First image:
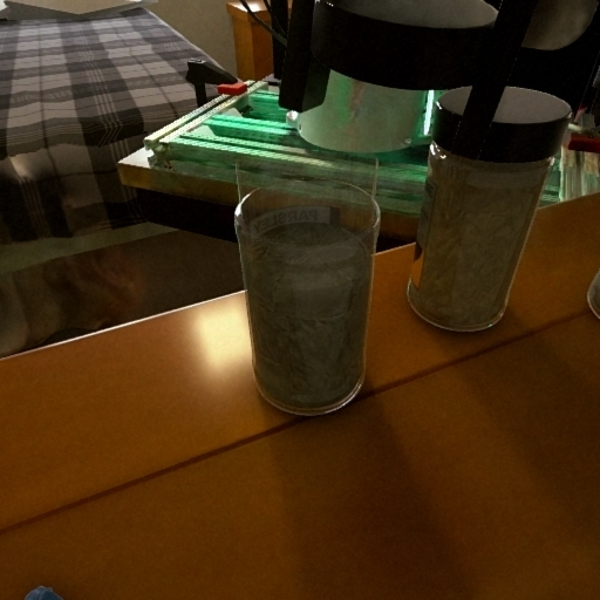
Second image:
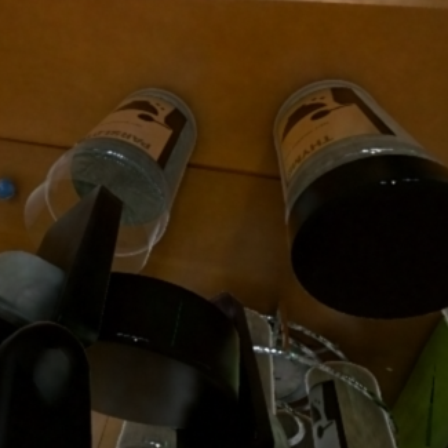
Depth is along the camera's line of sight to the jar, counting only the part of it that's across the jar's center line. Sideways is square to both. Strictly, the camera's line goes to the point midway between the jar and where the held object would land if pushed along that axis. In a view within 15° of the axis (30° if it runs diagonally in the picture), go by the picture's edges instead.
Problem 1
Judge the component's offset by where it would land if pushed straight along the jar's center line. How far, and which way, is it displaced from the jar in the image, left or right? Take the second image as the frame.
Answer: 23.8 mm right

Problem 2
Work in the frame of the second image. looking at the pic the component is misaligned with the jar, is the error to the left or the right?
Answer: to the right

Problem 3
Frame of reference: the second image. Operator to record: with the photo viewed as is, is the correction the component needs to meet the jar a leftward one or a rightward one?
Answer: Leftward

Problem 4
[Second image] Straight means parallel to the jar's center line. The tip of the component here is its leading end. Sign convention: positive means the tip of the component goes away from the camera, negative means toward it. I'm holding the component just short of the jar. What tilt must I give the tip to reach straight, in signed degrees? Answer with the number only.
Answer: 6

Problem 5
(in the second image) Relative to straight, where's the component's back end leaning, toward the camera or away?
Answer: It's leaning away from the camera.

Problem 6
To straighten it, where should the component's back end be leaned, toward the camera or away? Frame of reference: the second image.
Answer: It should be leaned toward the camera.

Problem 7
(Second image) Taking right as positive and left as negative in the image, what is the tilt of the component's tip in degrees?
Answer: -5°

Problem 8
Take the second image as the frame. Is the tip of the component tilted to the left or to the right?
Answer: The tip is tilted to the left.

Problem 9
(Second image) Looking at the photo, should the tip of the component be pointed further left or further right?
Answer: It should be pointed further right.
